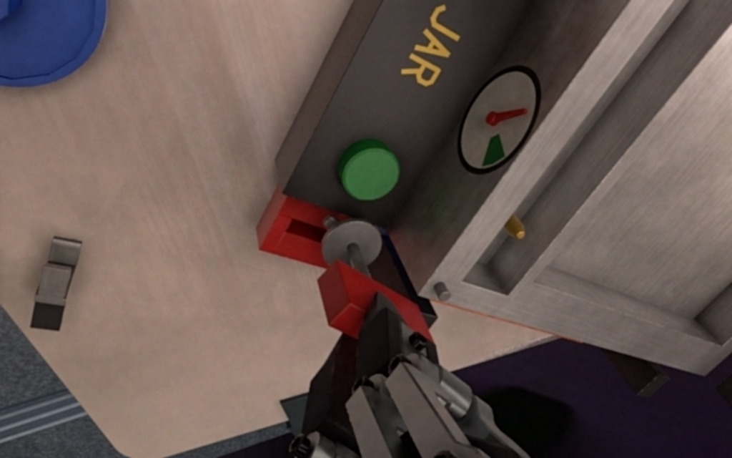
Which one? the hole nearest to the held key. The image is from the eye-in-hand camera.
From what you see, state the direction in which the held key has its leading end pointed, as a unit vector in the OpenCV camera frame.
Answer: [-0.24, -0.56, 0.79]
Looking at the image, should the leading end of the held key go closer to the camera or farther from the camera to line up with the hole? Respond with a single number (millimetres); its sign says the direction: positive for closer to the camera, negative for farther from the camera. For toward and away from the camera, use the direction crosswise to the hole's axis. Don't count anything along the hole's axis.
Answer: -8
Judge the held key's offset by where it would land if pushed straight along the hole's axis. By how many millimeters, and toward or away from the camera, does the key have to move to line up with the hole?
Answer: 8 mm away from the camera.
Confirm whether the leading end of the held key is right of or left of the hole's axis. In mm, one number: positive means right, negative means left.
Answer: 14
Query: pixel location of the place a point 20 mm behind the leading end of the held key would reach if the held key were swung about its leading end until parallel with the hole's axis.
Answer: (355, 254)
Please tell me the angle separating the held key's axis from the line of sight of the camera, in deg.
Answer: 37
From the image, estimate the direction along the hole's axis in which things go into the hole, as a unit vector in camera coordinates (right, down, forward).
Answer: [-0.24, -0.57, 0.79]
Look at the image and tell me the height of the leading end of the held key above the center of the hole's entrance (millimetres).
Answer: 14
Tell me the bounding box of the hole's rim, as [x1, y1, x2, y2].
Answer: [285, 218, 343, 247]
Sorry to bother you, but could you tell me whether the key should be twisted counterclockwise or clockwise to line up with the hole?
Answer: Counterclockwise
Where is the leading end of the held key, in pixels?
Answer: (345, 227)
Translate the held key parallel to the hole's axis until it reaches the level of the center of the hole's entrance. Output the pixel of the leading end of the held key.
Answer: (338, 210)
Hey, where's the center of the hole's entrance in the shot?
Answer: (315, 233)
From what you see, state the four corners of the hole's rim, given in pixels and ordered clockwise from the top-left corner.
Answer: (292, 218), (343, 235), (335, 247), (285, 231)
